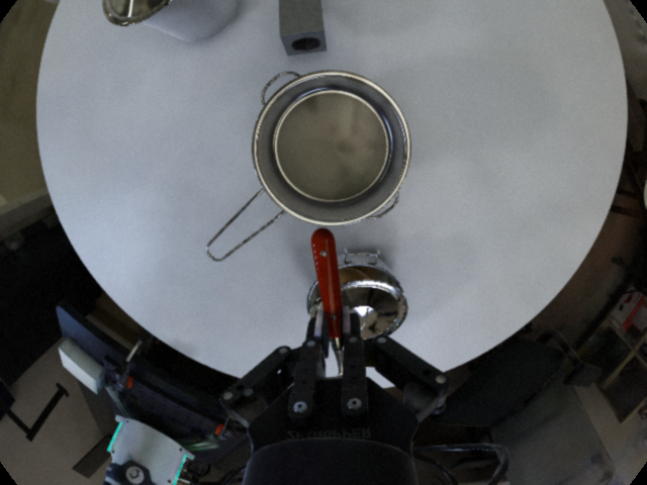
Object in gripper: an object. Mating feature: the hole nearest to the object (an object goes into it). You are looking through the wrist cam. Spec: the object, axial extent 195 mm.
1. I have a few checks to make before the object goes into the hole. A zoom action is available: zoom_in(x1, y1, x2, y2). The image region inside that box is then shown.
zoom_in(90, 0, 450, 360)
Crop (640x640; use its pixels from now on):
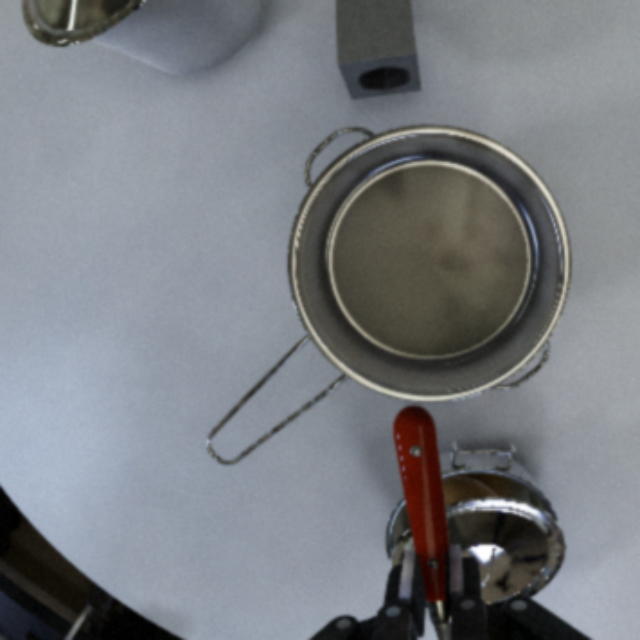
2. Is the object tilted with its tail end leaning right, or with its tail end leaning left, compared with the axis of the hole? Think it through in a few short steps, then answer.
Leading end at (410, 405)
50 mm back along its center line: (428, 520)
If it were straight, that would be at (421, 524)
The difference has a component of 7.5 px right
At about 2.36 px/mm, that's 7.5 / 2.36 = 3.2 mm
Its tail end leans asin(3.2 / 50) = 4° that way, so its leading end points left
=> Right
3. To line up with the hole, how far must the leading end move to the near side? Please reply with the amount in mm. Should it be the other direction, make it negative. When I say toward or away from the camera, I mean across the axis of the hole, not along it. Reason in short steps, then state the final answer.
Leading end at (410, 405), hole at (384, 78)
Gap along the axis ≈ 143.0 mm
Pushed straight in, it lands at (383, 94)
Its miss has a component of 15.9 px to the far side
Scale that way ≈ 1.21 px/mm
Offset = 15.9 / 1.21 = 13.1 mm
=> 13.1
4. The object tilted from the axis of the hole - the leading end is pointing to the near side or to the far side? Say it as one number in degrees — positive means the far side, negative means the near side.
-4
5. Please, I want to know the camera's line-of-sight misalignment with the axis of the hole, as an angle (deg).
53
